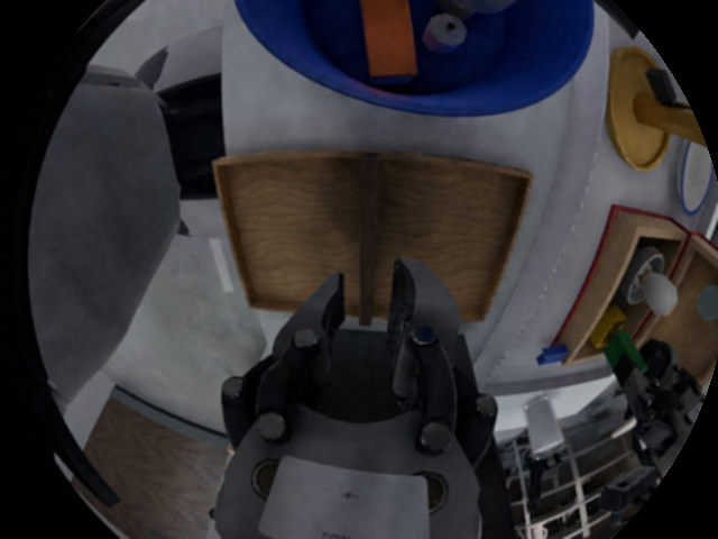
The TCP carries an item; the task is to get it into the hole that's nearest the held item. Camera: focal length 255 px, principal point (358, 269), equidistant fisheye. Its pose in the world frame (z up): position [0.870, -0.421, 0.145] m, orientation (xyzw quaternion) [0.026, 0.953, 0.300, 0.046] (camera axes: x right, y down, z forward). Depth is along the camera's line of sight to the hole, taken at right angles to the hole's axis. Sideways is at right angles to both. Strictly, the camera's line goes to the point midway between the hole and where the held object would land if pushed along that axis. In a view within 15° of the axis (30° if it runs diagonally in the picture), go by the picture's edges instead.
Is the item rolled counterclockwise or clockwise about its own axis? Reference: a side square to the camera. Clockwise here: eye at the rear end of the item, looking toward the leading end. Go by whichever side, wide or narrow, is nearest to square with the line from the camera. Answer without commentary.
Counterclockwise

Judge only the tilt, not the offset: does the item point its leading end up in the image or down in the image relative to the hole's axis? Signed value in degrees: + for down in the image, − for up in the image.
-1.1

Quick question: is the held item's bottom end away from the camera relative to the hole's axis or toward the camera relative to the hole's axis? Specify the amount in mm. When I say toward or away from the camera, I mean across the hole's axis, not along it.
Hard to tell from this view: probably between 1.0 mm toward and 14.0 mm away. A closer look or another angle would help.

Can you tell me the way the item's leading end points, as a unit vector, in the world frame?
[-0.03, 0.00, -1.00]

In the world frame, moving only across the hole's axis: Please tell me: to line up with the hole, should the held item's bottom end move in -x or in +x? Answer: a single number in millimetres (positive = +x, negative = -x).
+2.5

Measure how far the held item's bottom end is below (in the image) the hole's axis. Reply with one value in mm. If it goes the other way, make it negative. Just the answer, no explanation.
+0.5

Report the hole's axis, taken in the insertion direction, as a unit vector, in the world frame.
[0.00, 0.00, -1.00]

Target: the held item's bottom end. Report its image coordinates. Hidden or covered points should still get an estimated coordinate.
(612, 335)

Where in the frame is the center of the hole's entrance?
(611, 333)

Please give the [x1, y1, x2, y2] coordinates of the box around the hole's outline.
[598, 320, 624, 346]

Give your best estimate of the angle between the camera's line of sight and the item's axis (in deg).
67.8

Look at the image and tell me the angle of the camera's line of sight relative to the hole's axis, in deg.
68.7

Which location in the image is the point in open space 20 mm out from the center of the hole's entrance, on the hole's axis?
(620, 348)

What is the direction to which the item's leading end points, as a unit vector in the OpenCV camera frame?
[0.10, -0.58, 0.81]

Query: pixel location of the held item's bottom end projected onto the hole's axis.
(612, 334)

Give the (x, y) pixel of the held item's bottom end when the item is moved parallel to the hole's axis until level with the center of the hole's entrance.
(611, 335)
